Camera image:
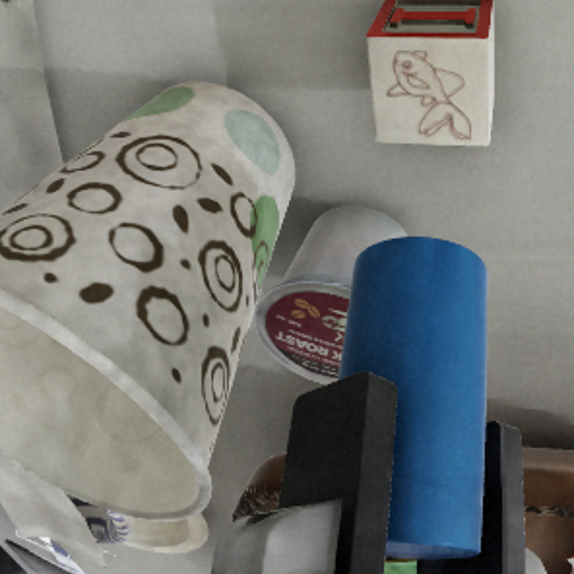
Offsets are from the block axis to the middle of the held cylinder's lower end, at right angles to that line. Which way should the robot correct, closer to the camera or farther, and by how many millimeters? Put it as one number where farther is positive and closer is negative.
-21.9 mm
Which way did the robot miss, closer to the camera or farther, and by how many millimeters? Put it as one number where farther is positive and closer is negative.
+21.9 mm
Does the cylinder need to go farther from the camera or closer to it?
Closer to the camera, by 21.9 mm.
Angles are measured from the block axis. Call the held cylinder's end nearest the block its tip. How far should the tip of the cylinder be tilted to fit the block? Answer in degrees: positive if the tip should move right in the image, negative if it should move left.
+7°
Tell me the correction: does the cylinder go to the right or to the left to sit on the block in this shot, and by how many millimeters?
To the left, 7.4 millimeters
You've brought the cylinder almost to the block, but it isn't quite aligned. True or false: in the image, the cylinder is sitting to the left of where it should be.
False
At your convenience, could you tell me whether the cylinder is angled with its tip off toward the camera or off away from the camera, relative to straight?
Toward
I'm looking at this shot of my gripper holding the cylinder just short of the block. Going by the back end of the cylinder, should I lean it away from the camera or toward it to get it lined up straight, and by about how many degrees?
Toward the camera, 15°
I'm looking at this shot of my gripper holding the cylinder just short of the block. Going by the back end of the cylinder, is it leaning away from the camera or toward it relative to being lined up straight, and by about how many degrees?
Away from the camera, 15°
